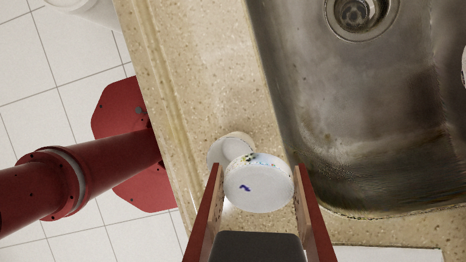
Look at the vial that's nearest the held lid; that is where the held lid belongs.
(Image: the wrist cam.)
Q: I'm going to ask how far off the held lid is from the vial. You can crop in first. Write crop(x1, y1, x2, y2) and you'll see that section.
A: crop(140, 72, 330, 262)
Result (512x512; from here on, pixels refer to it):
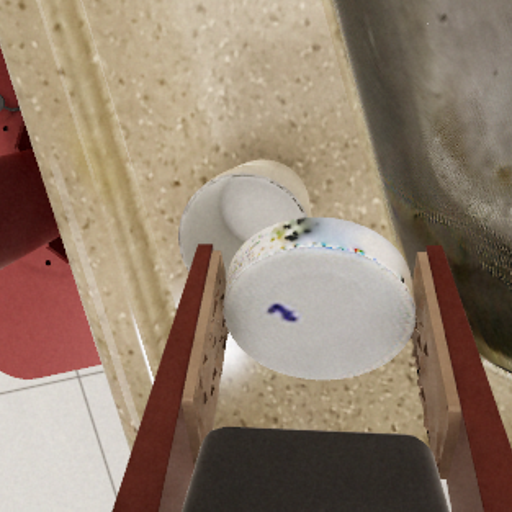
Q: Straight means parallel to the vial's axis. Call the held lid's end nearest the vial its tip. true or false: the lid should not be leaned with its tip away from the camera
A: false
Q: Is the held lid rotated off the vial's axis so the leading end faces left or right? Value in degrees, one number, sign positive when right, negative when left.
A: -8
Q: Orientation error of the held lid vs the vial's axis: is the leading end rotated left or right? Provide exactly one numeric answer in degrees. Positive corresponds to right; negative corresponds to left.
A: -8
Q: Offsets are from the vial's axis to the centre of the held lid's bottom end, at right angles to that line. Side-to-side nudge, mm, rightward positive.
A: -21.6 mm
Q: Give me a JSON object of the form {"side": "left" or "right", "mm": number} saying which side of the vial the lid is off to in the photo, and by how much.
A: {"side": "right", "mm": 21.6}
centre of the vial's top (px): (244, 240)
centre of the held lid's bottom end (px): (317, 287)
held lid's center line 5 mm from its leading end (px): (318, 303)
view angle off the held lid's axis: 45°
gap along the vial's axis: 28.8 mm
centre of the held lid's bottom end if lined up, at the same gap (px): (227, 271)
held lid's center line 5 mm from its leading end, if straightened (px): (317, 295)
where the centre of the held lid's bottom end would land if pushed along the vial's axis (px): (319, 253)
